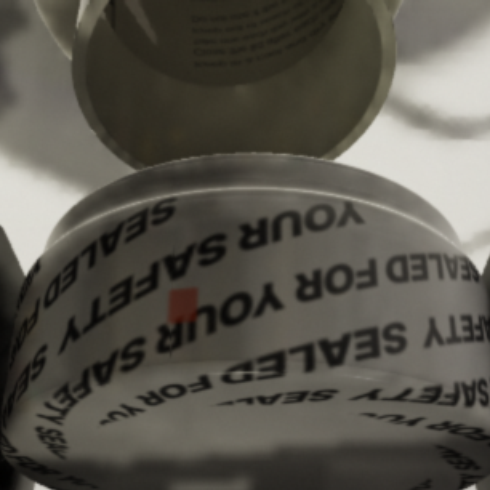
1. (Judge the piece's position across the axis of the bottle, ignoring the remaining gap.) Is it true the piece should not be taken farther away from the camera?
Yes
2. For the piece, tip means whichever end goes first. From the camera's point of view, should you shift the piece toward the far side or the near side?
The near side
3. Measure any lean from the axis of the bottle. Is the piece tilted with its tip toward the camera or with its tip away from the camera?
It's tilted 6° with its tip toward the camera.
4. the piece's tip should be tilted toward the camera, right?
no
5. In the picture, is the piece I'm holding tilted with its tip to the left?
No
